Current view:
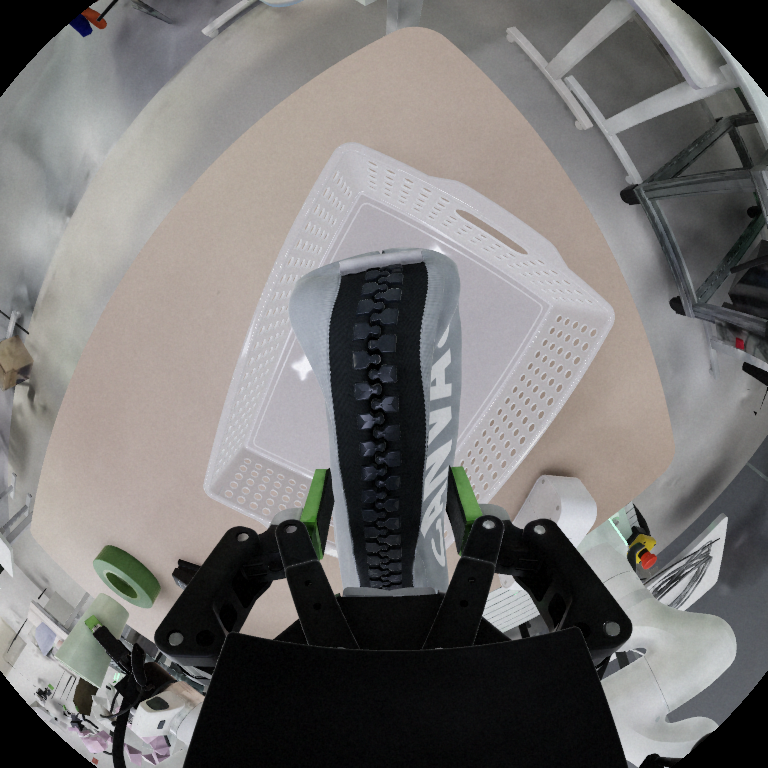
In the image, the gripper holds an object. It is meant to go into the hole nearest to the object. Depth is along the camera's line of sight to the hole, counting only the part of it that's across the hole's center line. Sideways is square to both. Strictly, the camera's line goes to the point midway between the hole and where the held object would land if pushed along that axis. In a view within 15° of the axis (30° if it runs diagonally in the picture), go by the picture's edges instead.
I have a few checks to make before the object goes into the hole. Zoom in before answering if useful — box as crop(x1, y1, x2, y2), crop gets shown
crop(40, 550, 140, 650)
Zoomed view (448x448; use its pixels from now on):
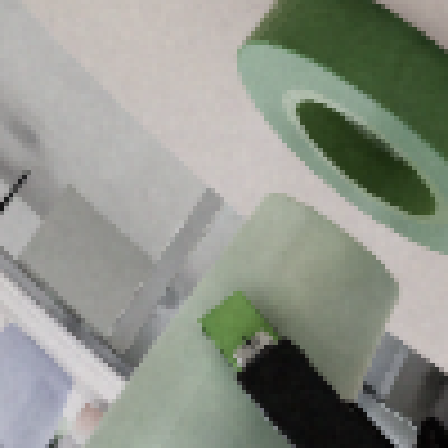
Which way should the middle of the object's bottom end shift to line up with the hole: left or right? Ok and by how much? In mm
left, 7.0 mm
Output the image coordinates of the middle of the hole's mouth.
(364, 160)
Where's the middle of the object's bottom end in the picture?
(333, 244)
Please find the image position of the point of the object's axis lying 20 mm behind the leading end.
(311, 280)
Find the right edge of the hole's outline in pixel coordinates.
(434, 212)
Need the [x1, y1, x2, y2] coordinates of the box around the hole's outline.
[296, 100, 436, 216]
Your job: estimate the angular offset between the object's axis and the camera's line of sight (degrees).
75 degrees
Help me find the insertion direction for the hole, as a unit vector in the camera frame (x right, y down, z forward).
[0.00, -0.34, 0.94]
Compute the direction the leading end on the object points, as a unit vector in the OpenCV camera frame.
[0.00, -0.36, 0.93]
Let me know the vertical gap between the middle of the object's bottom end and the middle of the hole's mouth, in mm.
38.2 mm
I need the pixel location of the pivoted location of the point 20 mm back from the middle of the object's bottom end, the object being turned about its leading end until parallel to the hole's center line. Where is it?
(311, 280)
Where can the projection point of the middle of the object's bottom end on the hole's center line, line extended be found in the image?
(322, 227)
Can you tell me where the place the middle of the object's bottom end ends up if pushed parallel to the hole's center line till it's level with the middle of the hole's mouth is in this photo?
(374, 177)
